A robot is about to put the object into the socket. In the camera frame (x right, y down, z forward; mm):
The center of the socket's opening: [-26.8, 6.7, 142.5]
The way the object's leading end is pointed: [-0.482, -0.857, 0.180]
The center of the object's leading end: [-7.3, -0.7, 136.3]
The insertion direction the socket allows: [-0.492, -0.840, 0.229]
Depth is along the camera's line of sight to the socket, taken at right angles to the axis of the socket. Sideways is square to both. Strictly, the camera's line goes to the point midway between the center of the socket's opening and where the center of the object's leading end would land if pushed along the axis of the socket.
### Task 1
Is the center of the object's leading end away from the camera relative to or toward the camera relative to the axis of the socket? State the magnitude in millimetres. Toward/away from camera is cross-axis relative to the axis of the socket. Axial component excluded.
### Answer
toward, 7.6 mm

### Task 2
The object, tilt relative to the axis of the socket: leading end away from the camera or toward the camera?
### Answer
toward

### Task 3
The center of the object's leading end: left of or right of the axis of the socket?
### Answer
right
